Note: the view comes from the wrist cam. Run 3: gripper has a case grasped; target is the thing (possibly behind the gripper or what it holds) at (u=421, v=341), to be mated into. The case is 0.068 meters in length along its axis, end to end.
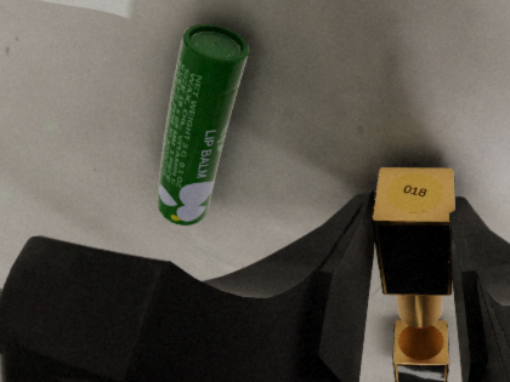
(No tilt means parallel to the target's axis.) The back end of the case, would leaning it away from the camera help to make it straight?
Yes
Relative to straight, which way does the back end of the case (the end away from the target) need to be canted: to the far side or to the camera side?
Far side
